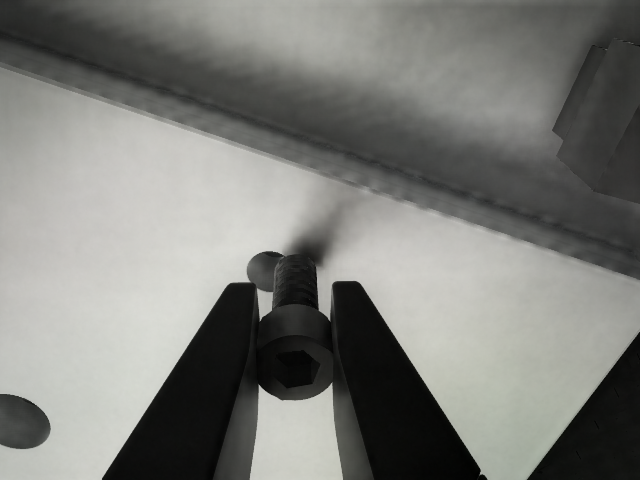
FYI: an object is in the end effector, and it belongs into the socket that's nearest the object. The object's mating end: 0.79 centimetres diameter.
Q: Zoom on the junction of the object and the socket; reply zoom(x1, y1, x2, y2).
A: zoom(230, 160, 420, 350)
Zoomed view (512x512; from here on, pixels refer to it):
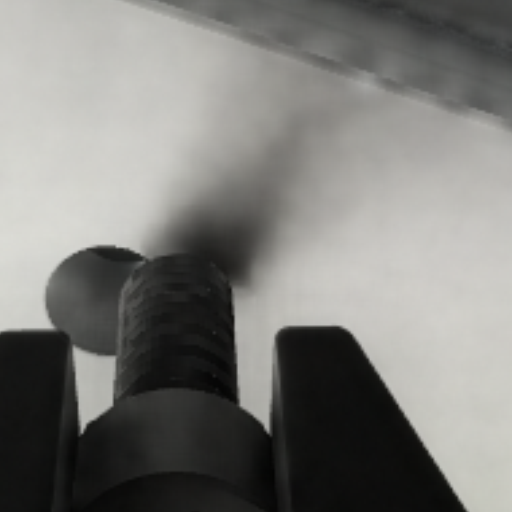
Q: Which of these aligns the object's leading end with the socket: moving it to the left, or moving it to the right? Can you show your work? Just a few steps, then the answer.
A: Leading end at (176, 298), socket at (109, 302)
Gap along the axis ≈ 2.4 mm
Pushed straight in, it lands at (178, 281)
Its miss has a component of 65.7 px to the right
Scale that way ≈ 13.96 px/mm
Offset = 65.7 / 13.96 = 4.7 mm
So: Left
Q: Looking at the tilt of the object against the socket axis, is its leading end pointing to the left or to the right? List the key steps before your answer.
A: Leading end at (176, 298)
20 mm back along its center line: (175, 471)
If it were straight, that would be at (157, 473)
The difference has a component of 17.8 px to the right
At about 17.11 px/mm, that's 17.8 / 17.11 = 1.0 mm
Its back end leans asin(1.0 / 20) = 3° that way, so its leading end points to the left
So: Left
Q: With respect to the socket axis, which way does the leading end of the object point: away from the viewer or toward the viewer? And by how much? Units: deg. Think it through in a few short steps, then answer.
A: Leading end at (176, 298)
20 mm back along its center line: (175, 471)
If it were straight, that would be at (157, 473)
The difference has a component of 3.6 px toward the viewer
At about 13.85 px/mm, that's 3.6 / 13.85 = 0.3 mm
Its back end leans asin(0.3 / 20) = 1° that way, so its leading end points away from the viewer
So: Away, 1°
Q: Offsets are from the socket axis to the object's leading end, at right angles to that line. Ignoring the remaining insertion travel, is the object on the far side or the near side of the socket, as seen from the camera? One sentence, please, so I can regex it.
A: It is on the near side.
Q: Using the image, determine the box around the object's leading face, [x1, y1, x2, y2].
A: [120, 249, 232, 346]
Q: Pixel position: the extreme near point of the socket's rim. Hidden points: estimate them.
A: (116, 248)
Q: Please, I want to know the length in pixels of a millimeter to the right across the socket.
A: 13.9
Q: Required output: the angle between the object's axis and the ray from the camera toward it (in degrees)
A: 30°
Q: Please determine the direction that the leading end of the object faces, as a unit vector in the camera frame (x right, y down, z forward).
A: [-0.04, -0.46, 0.89]
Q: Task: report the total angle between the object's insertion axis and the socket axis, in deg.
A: 3°
